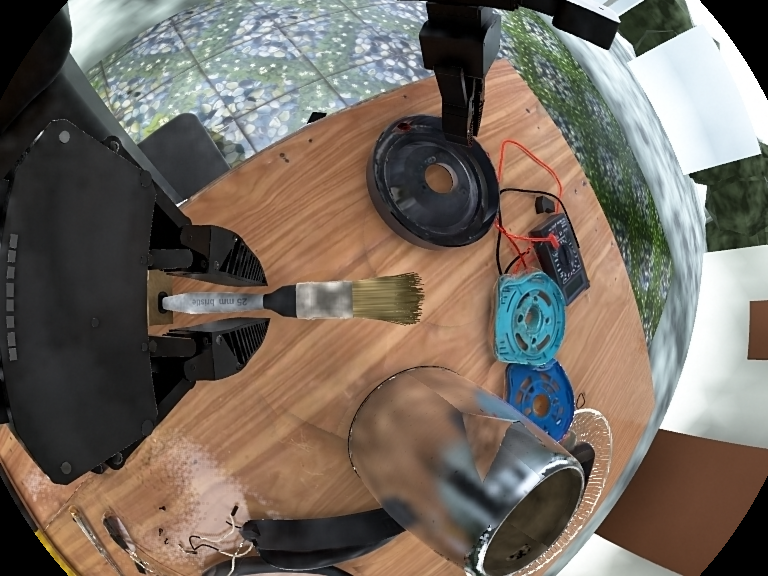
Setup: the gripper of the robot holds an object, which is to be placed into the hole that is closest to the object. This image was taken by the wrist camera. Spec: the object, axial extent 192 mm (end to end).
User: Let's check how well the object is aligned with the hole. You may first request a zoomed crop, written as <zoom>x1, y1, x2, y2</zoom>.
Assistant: <zoom>130, 250, 230, 350</zoom>
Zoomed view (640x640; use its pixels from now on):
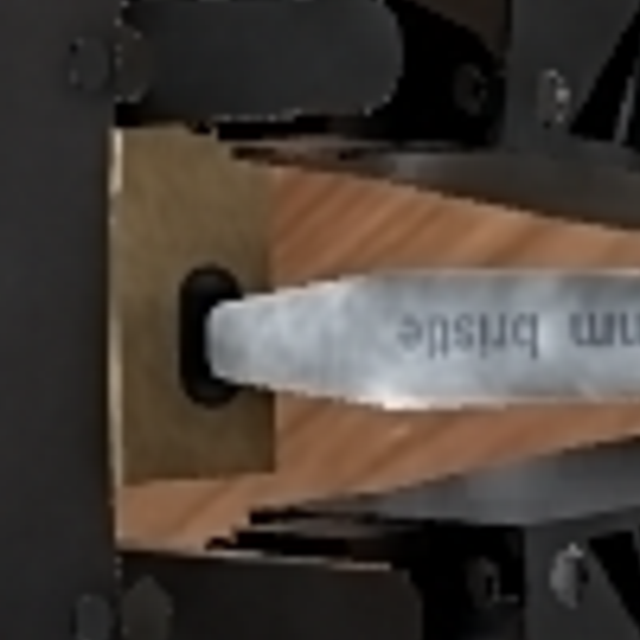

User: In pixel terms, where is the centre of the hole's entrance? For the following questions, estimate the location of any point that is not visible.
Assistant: [211, 336]

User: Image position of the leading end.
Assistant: [225, 341]

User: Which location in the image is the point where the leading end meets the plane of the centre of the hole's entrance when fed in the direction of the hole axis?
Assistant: [212, 341]

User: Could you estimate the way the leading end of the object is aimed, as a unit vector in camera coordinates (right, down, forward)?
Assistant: [-1.00, 0.03, 0.09]

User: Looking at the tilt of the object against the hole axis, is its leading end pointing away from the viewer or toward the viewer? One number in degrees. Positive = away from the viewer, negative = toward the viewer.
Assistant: -6

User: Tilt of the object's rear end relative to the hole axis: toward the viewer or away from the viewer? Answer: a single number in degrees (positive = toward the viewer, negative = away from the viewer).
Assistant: -6

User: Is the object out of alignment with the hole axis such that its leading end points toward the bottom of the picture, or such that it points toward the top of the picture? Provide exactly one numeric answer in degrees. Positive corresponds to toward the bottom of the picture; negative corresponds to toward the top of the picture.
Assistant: -1

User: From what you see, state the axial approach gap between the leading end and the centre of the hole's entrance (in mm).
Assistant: 3.1

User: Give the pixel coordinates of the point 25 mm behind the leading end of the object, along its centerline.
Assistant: [363, 339]

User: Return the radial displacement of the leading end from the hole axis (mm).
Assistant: 0.6
